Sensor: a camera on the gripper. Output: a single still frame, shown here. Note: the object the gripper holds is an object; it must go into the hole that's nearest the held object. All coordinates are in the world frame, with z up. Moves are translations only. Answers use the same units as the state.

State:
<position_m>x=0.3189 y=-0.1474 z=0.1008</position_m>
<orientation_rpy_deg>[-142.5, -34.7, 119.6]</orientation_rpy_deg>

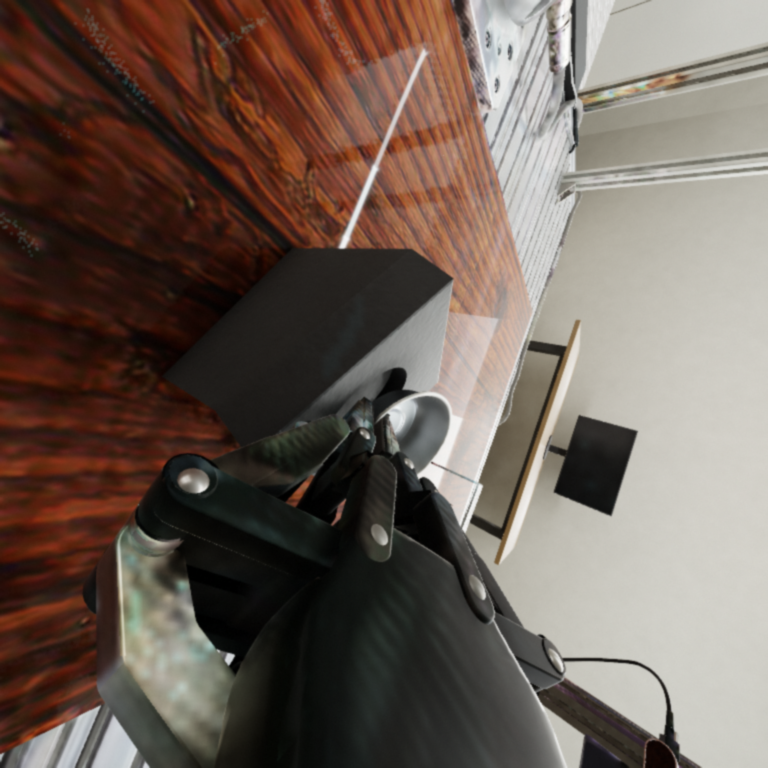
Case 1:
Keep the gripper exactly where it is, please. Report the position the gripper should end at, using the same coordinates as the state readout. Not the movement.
x=0.3189 y=-0.1474 z=0.1008
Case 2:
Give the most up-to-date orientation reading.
[-142.5, -34.7, 119.6]
